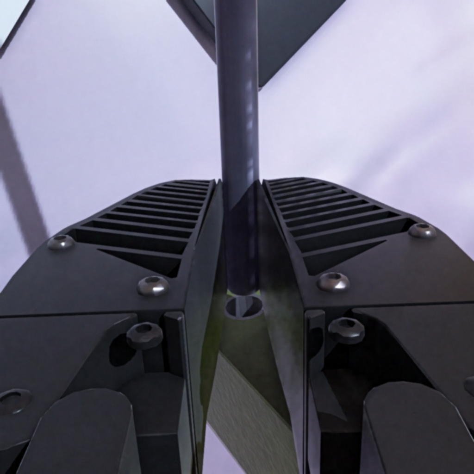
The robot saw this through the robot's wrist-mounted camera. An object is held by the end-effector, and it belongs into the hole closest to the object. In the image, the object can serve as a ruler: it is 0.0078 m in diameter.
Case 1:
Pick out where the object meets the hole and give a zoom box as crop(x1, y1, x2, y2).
crop(150, 170, 360, 380)
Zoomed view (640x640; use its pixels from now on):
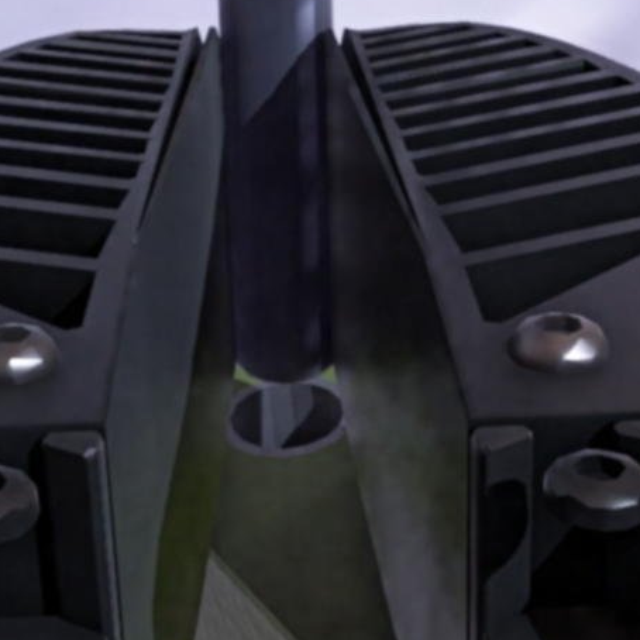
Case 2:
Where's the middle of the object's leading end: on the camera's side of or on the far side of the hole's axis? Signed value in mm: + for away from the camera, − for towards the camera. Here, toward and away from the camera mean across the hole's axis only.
-4.5
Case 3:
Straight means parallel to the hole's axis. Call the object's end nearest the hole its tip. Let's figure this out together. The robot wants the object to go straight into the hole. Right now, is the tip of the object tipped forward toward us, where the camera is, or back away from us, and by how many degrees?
Forward toward us, 3 degrees.
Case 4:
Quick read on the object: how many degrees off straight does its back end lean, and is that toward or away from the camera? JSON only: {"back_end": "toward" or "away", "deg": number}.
{"back_end": "away", "deg": 3}
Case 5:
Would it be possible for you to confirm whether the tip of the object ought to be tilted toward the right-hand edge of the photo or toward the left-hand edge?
It ought to be tilted toward the right-hand edge.
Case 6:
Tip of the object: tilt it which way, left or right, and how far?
5° to the right
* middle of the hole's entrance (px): (287,414)
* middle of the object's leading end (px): (285,363)
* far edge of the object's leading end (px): (282,337)
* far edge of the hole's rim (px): (283,383)
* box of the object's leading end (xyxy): [234, 338, 337, 389]
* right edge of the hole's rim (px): (344,407)
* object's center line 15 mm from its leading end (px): (280,183)
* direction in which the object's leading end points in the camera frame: [0.03, 0.91, 0.41]
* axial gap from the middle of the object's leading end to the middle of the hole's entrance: 7.8 mm
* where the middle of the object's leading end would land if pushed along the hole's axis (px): (296,446)
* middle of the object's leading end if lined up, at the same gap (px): (277,333)
